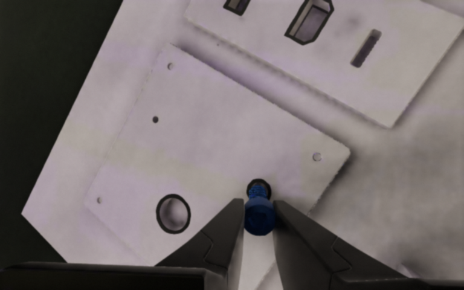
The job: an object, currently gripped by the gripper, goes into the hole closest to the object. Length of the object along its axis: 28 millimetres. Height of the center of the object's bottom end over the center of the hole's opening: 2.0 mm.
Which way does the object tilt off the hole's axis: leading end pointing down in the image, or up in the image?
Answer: Up

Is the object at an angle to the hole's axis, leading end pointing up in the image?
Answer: Yes

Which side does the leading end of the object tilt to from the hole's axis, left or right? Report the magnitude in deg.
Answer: Left, 14 deg

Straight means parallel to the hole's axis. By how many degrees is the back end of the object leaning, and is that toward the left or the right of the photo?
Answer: 14°, toward the right.
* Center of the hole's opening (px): [258, 191]
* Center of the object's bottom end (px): [257, 192]
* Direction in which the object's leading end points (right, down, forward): [0.07, -0.20, 0.98]
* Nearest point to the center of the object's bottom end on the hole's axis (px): [257, 192]
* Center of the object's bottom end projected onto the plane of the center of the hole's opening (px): [258, 192]
